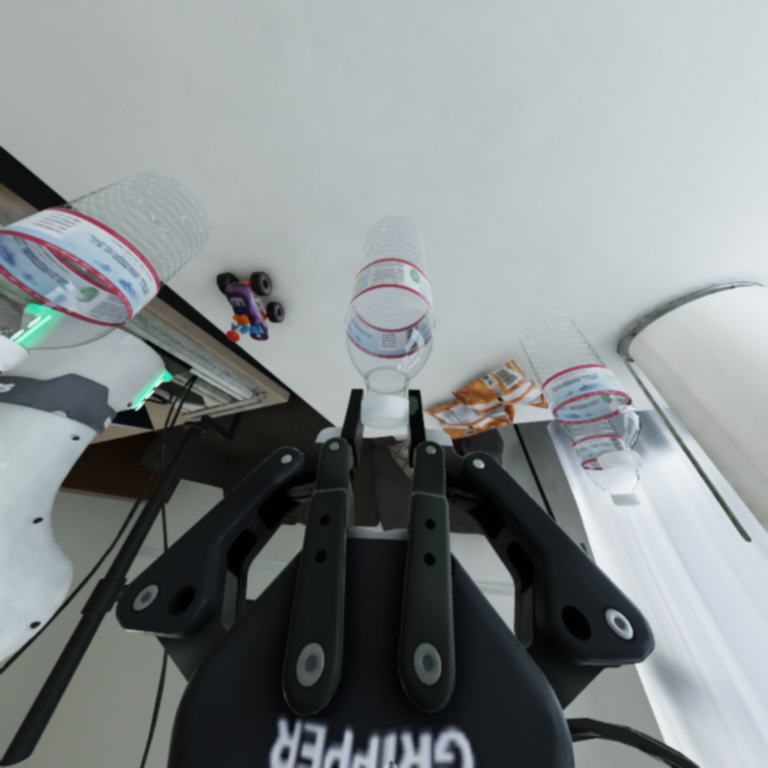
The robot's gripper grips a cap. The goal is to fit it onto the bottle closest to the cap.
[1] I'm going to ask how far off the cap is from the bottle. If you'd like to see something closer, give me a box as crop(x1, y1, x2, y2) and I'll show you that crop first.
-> crop(330, 360, 430, 460)
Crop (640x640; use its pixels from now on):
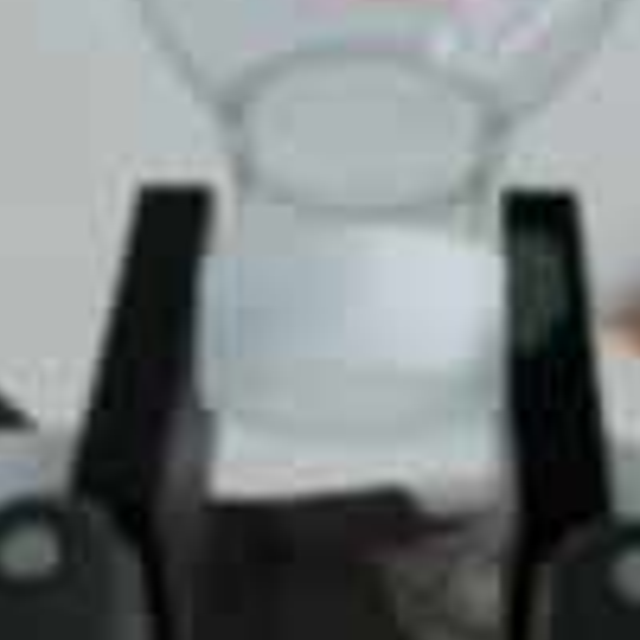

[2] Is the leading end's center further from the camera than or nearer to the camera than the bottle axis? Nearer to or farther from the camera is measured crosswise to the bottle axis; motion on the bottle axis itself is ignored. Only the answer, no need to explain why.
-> further

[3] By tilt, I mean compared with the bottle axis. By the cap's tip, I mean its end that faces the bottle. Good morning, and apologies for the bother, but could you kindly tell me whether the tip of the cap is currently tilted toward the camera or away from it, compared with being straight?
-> Toward

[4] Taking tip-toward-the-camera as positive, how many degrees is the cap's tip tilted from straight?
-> 11 degrees

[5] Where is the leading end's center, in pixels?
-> [356, 279]

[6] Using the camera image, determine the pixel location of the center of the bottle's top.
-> [358, 234]

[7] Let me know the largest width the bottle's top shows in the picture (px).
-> 253 px

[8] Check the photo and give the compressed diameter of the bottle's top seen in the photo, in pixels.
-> 136 px

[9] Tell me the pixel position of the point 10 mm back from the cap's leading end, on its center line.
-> [352, 389]

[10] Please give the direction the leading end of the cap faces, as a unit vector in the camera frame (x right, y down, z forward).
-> [0.04, -0.91, 0.41]

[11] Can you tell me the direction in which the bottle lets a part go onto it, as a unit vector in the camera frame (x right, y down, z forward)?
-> [0.05, -0.81, 0.58]

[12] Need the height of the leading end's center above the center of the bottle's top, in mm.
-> 3.3 mm

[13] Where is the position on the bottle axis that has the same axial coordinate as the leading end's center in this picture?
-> [356, 266]

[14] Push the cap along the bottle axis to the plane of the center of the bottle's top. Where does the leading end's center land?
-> [358, 248]
